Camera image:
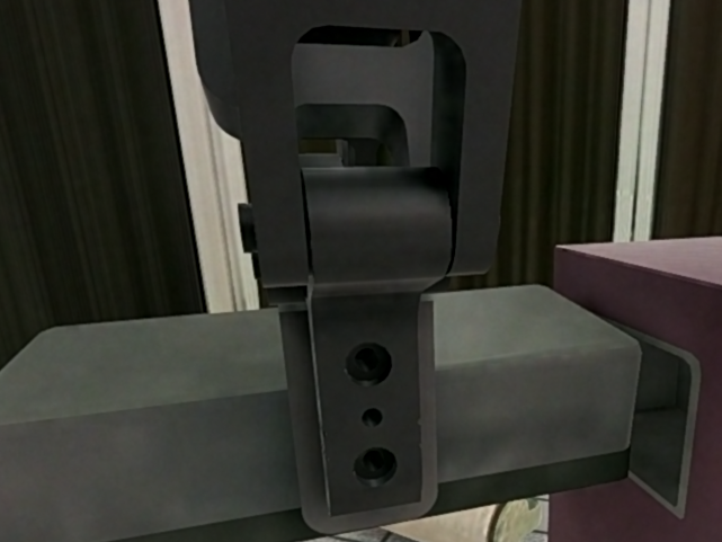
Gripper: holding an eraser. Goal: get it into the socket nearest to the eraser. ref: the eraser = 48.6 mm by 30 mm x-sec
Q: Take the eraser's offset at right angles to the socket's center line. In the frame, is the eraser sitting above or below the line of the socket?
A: Above

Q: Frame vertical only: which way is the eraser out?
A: Toward the top

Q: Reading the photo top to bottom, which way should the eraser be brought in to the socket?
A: Toward the bottom

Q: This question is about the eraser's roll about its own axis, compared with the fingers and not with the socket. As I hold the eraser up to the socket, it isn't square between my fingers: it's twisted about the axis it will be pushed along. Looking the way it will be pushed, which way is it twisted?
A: Clockwise

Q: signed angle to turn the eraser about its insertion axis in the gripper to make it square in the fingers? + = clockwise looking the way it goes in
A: -2°

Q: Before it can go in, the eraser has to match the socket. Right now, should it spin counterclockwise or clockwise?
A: counterclockwise

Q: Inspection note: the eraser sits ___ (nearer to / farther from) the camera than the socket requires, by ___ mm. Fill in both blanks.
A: Farther from, 0.9 mm
